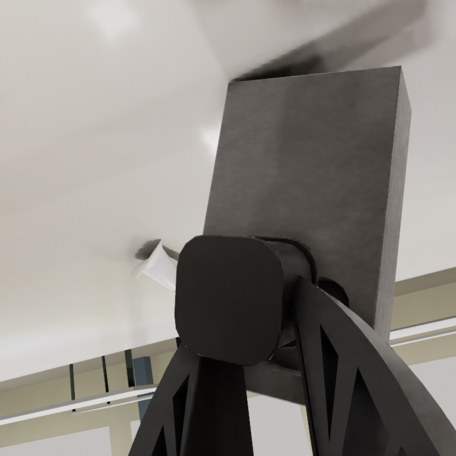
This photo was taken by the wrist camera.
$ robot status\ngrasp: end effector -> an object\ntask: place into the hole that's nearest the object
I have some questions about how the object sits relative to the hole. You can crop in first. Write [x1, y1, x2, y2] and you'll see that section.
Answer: [110, 176, 390, 456]
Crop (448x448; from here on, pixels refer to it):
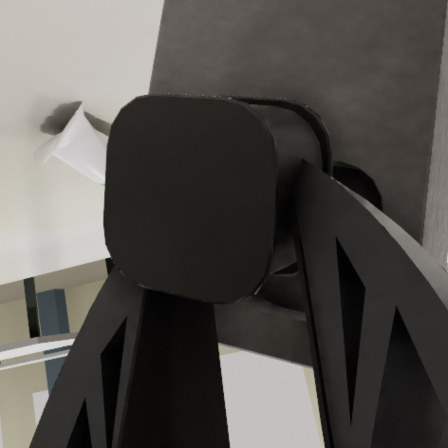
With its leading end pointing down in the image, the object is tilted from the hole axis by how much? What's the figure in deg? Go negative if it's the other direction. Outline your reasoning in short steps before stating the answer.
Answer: Leading end at (253, 182)
20 mm back along its center line: (186, 194)
If it were straight, that would be at (198, 167)
The difference has a component of 29.1 px down in the image
At about 7.48 px/mm, that's 29.1 / 7.48 = 3.9 mm
Its back end leans asin(3.9 / 20) = 11° that way, so its leading end points up in the image
=> -11
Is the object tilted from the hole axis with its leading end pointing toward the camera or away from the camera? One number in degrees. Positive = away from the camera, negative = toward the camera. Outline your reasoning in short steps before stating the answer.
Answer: Leading end at (253, 182)
20 mm back along its center line: (186, 194)
If it were straight, that would be at (198, 167)
The difference has a component of 8.3 px away from the camera
At about 6.6 px/mm, that's 8.3 / 6.6 = 1.3 mm
Its back end leans asin(1.3 / 20) = 4° that way, so its leading end points toward the camera
=> -4
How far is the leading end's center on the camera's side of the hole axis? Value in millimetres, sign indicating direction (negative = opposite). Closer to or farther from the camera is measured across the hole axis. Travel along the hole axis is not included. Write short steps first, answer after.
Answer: Leading end at (253, 182), hole at (299, 236)
Gap along the axis ≈ 28.4 mm
Pushed straight in, it lands at (308, 196)
Its miss has a component of 2.7 px toward the camera
Scale that way ≈ 5.04 px/mm
Offset = 2.7 / 5.04 = 0.5 mm
=> +0.5
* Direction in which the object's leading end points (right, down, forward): [0.53, 0.03, 0.85]
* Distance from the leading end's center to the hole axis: 7.7 mm
